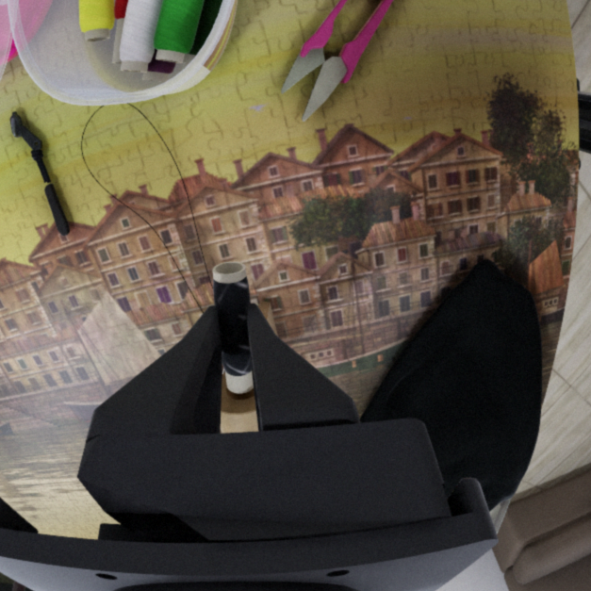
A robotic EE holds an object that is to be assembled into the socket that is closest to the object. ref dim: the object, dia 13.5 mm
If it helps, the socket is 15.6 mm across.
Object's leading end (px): (240, 384)
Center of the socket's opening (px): (244, 387)
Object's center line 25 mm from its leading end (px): (235, 333)
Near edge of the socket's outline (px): (247, 398)
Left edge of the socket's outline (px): (226, 392)
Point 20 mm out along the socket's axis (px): (232, 349)
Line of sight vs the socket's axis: 51°
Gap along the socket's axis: 3.4 mm
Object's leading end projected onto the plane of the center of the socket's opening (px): (242, 390)
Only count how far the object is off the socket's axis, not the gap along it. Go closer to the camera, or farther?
Farther.
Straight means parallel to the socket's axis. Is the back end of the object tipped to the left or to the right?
right
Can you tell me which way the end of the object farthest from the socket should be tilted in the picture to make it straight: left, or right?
Left
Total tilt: 9°
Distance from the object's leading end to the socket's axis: 2.0 mm
